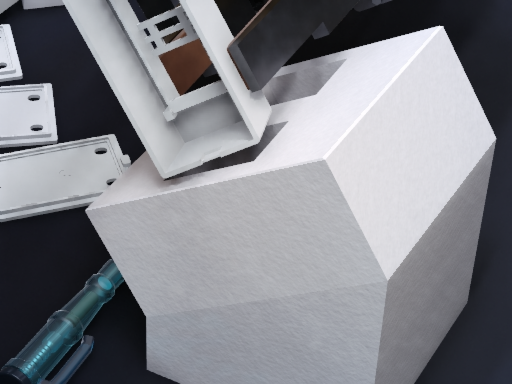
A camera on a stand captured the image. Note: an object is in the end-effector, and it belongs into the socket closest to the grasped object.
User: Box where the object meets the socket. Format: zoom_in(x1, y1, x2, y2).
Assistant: zoom_in(100, 0, 390, 290)
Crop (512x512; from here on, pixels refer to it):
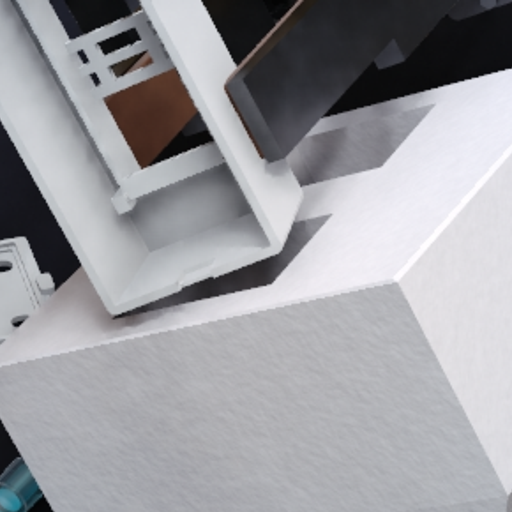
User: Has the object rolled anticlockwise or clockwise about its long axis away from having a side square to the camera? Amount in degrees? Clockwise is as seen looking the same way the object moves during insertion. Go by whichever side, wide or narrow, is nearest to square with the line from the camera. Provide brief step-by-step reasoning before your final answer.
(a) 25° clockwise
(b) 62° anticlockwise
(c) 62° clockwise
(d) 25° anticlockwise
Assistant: Across its leading end, its midline runs from (128, 289) to (299, 224)
Square to the camera, that would run from (125, 305) to (300, 209)
So it's rolled about 25° clockwise
Final answer: a
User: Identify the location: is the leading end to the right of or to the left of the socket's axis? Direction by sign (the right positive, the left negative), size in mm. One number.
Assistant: -1.1
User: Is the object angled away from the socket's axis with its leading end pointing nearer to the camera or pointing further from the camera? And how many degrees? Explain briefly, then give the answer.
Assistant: If it were straight, the object would be seen about 73° from end-on
It's seen about 74° from end-on
Its tail end leans 74 - 73 = 1° further from the camera, so its leading end points nearer to the camera
Final answer: Nearer, 1°
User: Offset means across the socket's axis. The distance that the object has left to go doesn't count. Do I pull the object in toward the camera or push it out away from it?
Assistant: Push it out away from the camera, 4.4 mm.
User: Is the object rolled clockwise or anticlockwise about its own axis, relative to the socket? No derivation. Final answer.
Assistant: Anticlockwise
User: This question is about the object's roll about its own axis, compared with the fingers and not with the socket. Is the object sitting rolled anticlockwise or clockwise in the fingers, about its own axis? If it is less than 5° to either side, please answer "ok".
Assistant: Anticlockwise
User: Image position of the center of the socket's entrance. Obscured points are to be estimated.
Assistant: (224, 266)
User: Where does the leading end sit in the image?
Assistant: (212, 257)
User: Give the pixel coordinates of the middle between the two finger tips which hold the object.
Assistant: (159, 153)
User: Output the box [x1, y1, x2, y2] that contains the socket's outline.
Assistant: [110, 211, 339, 319]
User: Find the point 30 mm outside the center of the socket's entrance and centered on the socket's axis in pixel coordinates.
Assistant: (148, 125)
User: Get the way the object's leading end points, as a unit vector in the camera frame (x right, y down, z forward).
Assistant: [0.45, 0.83, 0.31]
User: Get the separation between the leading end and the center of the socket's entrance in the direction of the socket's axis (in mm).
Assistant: 3.9 mm
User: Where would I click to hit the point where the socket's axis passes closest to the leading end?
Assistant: (214, 248)
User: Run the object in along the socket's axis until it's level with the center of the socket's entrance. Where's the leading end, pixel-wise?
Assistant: (222, 275)
